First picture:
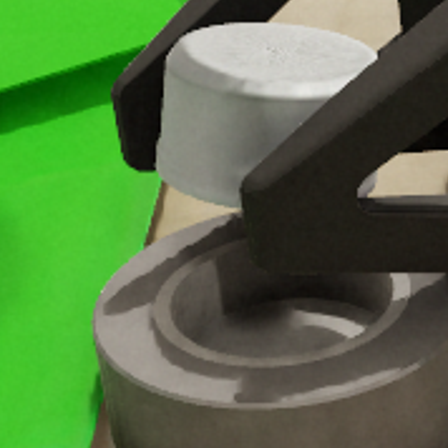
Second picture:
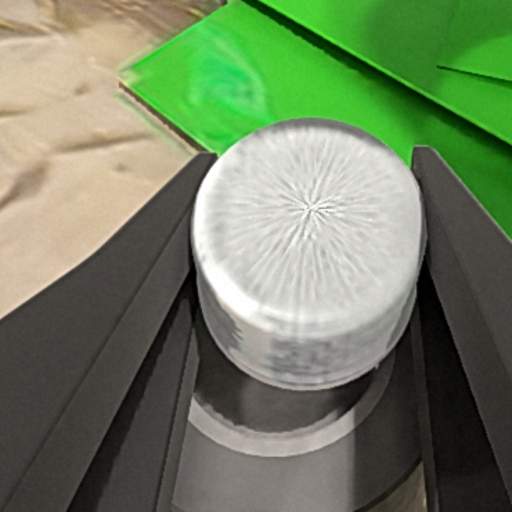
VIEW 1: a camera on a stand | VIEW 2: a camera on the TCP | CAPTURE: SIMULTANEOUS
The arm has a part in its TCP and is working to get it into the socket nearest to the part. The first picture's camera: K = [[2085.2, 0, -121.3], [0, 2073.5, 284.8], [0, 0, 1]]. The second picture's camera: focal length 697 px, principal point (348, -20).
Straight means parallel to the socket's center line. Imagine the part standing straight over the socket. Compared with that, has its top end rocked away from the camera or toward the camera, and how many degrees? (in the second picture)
Toward the camera, 13.5 degrees.
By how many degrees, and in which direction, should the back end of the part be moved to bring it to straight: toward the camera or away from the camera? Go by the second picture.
13.5°, away from the camera
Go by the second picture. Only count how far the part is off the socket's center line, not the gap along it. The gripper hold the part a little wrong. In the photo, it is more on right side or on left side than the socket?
Right side
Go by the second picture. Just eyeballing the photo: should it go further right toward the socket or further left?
It should go further left.
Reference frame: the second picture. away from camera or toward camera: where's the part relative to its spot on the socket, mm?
toward camera, 2.8 mm
